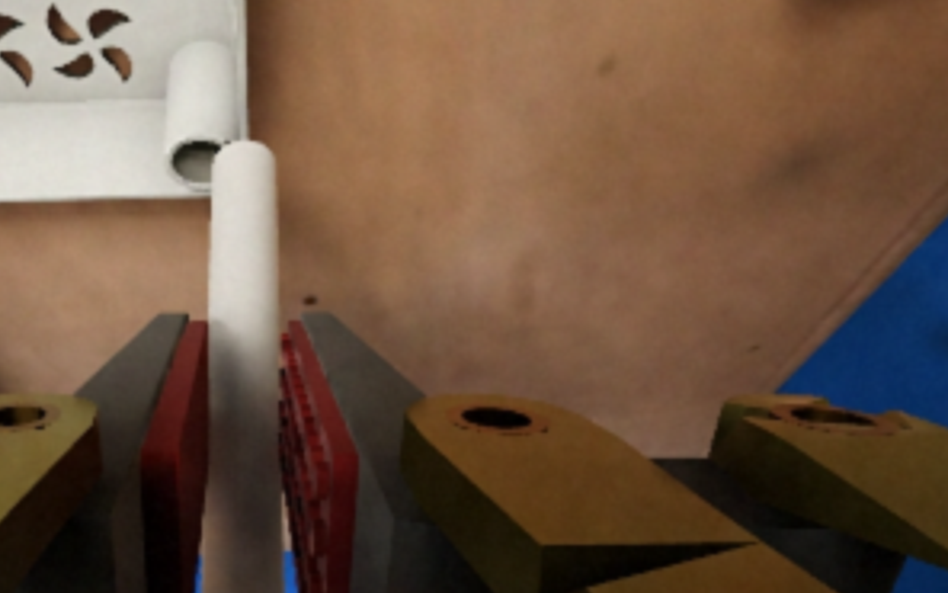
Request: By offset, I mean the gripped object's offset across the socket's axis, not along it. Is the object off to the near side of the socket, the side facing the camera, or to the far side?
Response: near
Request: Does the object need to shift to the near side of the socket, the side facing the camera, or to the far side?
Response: far
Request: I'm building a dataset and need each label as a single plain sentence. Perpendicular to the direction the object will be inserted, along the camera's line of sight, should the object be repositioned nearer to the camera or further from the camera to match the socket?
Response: It should be repositioned further from the camera.
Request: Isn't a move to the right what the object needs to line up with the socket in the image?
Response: No
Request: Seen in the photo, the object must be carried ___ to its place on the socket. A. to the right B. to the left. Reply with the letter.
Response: B
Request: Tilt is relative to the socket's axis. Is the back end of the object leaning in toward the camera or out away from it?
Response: toward
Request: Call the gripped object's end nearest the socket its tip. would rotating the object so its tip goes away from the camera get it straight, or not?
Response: no
